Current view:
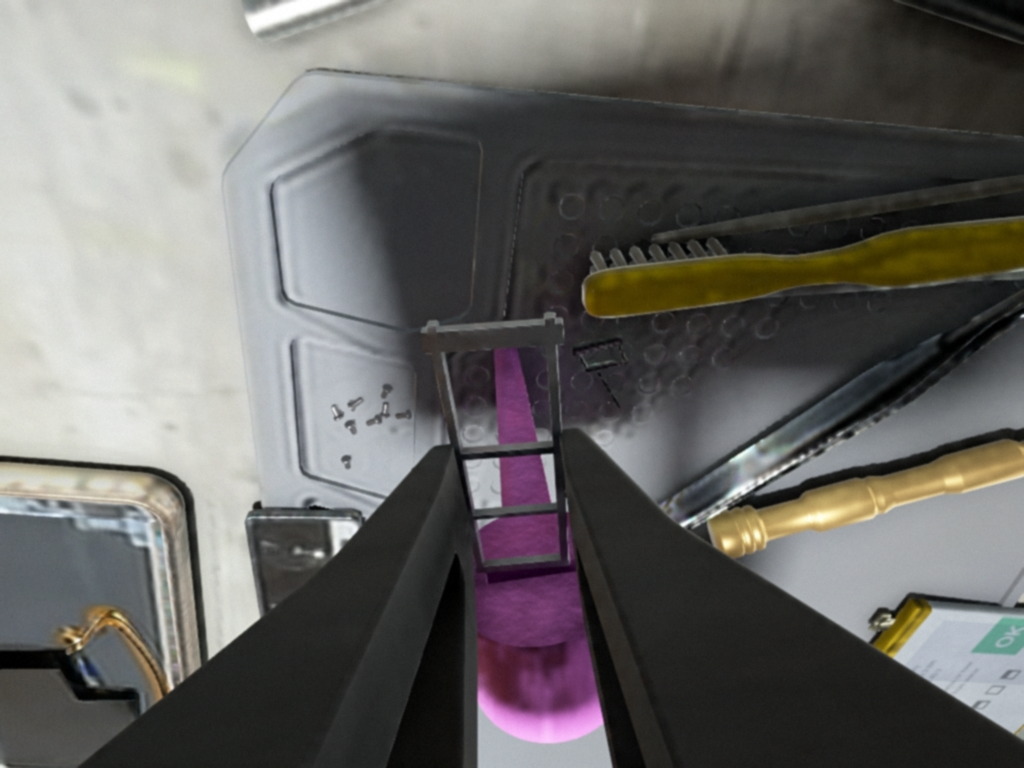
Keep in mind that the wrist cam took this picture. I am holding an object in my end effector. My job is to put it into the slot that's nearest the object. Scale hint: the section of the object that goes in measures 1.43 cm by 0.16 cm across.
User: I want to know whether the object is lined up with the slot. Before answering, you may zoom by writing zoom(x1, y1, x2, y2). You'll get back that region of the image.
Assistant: zoom(360, 200, 820, 660)
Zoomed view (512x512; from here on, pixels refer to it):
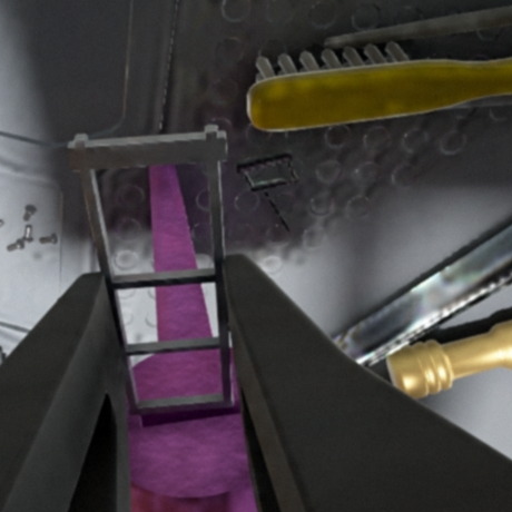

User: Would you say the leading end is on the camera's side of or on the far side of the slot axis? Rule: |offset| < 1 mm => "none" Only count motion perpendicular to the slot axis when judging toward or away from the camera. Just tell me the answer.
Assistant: none

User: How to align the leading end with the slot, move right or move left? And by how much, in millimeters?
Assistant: right, 1.8 mm

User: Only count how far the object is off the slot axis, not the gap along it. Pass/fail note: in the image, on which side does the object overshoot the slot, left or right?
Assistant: Left

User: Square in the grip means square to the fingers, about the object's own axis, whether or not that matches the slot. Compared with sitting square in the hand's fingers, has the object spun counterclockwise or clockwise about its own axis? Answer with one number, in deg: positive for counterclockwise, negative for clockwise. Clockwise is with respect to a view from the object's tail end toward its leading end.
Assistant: -5

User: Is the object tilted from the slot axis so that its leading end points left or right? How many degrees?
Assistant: left, 1°

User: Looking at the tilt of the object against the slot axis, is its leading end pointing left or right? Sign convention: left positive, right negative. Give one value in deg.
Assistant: +1

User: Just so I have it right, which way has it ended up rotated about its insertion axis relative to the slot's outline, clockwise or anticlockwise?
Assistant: Clockwise

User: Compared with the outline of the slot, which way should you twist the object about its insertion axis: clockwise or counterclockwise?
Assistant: Twist it counterclockwise.

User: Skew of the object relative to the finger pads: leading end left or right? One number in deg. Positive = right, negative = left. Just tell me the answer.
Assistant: -1

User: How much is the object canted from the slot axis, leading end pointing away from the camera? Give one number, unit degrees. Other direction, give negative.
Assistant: 0

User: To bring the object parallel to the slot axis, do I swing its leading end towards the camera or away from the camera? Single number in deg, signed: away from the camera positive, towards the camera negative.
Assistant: 0

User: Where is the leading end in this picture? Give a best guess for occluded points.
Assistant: [181, 410]

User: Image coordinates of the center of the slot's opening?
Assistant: [195, 412]

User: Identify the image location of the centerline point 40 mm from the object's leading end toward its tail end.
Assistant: [145, 151]

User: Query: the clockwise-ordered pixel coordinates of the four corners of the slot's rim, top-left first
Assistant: [139, 414], [249, 398], [252, 411], [140, 427]

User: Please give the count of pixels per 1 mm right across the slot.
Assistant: 7.4

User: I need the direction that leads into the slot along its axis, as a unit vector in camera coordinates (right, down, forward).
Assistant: [0.12, 0.82, 0.56]

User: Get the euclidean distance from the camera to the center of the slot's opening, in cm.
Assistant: 10.9 cm

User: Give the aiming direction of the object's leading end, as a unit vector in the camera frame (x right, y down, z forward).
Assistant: [0.11, 0.83, 0.55]

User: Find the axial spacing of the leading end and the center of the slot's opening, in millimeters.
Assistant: 1.1 mm

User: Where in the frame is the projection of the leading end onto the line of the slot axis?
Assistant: [194, 407]

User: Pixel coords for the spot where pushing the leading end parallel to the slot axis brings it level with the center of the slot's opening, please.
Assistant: [182, 415]
